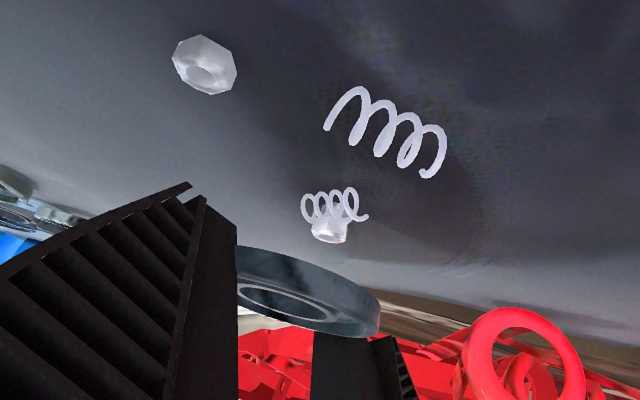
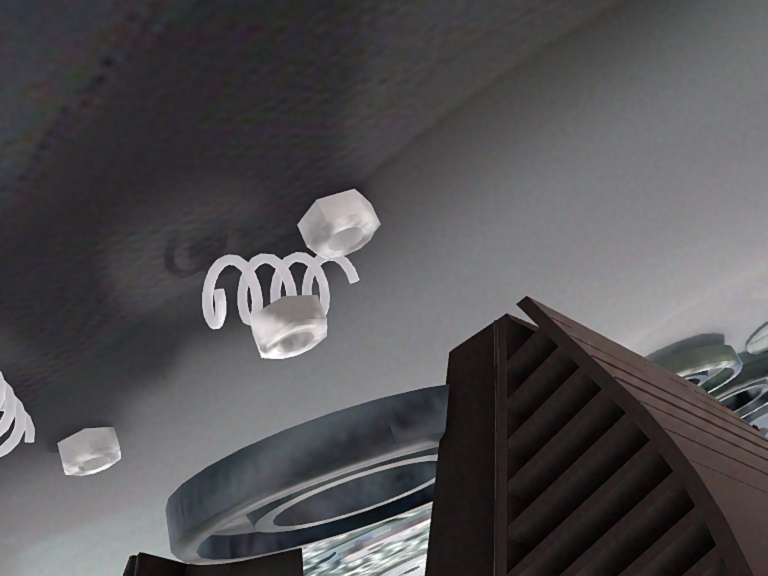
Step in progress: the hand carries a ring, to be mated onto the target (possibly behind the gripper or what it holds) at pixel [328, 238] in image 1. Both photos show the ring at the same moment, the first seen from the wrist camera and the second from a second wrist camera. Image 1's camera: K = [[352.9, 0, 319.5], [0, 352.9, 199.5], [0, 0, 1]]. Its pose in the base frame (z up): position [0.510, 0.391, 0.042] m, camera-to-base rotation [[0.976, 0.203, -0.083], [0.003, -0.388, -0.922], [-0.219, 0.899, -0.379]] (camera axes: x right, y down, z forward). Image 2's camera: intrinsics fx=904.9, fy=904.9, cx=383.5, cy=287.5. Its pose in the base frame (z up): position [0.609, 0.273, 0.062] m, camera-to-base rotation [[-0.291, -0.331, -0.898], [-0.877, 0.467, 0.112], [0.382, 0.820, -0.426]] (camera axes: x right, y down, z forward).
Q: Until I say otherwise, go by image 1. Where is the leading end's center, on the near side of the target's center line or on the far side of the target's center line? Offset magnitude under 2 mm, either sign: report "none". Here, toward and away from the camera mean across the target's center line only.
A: none

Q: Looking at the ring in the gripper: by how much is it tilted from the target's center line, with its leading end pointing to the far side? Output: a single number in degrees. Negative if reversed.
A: 5

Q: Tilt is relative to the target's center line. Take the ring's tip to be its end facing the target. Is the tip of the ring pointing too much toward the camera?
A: No

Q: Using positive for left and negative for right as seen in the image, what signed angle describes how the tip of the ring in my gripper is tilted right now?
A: -3°

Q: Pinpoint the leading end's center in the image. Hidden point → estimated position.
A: (289, 285)

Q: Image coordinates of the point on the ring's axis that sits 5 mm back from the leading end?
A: (283, 304)

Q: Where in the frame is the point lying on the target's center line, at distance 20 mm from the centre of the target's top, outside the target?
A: (311, 313)

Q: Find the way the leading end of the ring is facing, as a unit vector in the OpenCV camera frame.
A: [0.27, -0.85, 0.46]

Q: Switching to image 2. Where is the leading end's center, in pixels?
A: (349, 457)

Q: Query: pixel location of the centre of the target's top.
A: (295, 341)

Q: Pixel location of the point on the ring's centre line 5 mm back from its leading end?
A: (361, 494)

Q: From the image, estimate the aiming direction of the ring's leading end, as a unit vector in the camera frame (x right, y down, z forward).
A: [-0.31, -0.88, 0.37]

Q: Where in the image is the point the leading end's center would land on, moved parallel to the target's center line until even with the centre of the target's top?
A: (309, 359)

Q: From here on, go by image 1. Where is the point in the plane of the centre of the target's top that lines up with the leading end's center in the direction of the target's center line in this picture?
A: (302, 231)

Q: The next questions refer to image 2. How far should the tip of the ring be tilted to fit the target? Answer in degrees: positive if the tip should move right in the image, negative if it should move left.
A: -5°

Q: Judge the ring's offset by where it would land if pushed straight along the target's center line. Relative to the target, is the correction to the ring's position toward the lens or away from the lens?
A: Toward the lens
